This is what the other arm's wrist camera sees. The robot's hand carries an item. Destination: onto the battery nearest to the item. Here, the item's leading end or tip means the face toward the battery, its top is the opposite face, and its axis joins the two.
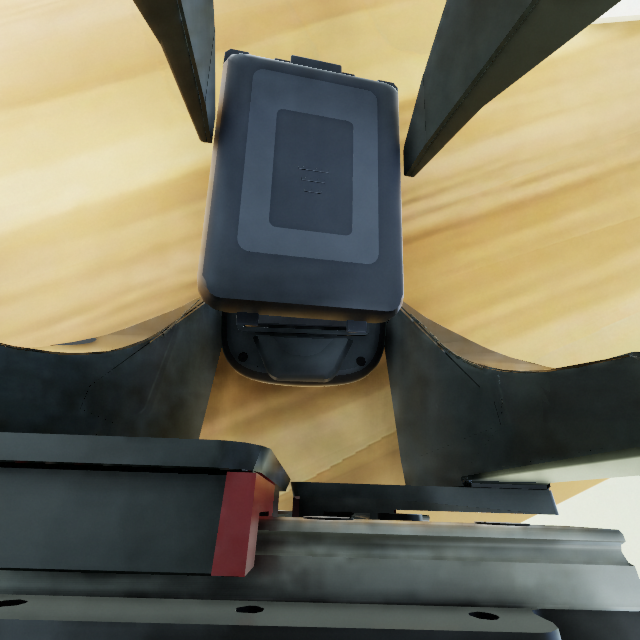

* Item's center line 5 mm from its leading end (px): (311, 178)
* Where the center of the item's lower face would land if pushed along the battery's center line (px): (308, 244)
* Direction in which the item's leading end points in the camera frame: [-0.18, 0.22, 0.96]
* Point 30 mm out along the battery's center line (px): (307, 205)
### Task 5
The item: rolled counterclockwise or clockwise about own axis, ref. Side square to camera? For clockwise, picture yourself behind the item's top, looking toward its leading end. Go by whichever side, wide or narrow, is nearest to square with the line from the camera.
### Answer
Counterclockwise
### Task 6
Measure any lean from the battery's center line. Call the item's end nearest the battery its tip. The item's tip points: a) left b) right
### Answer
a
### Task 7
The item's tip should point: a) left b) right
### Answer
b
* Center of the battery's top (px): (307, 243)
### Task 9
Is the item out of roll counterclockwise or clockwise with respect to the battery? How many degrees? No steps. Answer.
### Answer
0 degrees
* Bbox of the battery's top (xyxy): [242, 166, 365, 329]
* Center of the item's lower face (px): (309, 188)
